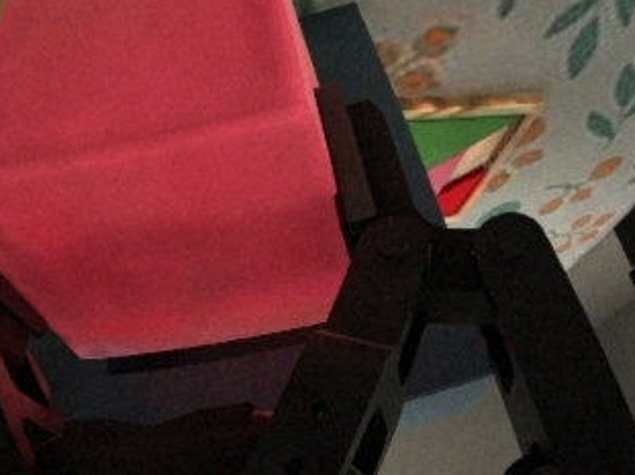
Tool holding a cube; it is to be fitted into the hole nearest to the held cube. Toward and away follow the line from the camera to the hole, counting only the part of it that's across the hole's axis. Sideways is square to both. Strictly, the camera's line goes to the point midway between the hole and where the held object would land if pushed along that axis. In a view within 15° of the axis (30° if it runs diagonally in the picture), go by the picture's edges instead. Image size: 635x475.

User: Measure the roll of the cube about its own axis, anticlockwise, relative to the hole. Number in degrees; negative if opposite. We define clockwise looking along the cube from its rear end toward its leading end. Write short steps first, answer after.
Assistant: Across its leading end, its midline runs from (94, 252) to (349, 198)
Matched to the hole, that would run from (94, 255) to (348, 195)
So it's rolled about 2° clockwise
=> -2

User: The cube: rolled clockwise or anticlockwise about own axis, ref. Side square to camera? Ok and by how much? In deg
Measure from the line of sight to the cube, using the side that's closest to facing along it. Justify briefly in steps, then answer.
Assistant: Across its leading end, its midline runs from (94, 252) to (349, 198)
Square to the camera, that would run from (95, 280) to (337, 171)
So it's rolled about 17° clockwise
=> Clockwise, 17°

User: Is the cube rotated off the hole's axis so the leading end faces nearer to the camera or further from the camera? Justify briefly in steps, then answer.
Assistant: Leading end at (218, 229)
50 mm back along its center line: (156, 95)
If it were straight, that would be at (162, 120)
The difference has a component of 27.6 px further from the camera
At about 3.37 px/mm, that's 27.6 / 3.37 = 8.2 mm
Its rear end leans asin(8.2 / 50) = 9° that way, so its leading end points nearer to the camera
=> Nearer

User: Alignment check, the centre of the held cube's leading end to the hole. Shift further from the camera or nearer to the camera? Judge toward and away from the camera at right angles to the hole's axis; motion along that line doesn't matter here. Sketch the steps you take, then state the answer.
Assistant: Leading end at (218, 229), hole at (215, 253)
Gap along the axis ≈ 30.5 mm
Pushed straight in, it lands at (240, 273)
Its miss has a component of 29.3 px nearer to the camera
Scale that way ≈ 2.75 px/mm
Offset = 29.3 / 2.75 = 10.7 mm
=> Further

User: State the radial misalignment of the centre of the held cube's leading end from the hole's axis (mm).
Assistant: 11.4 mm
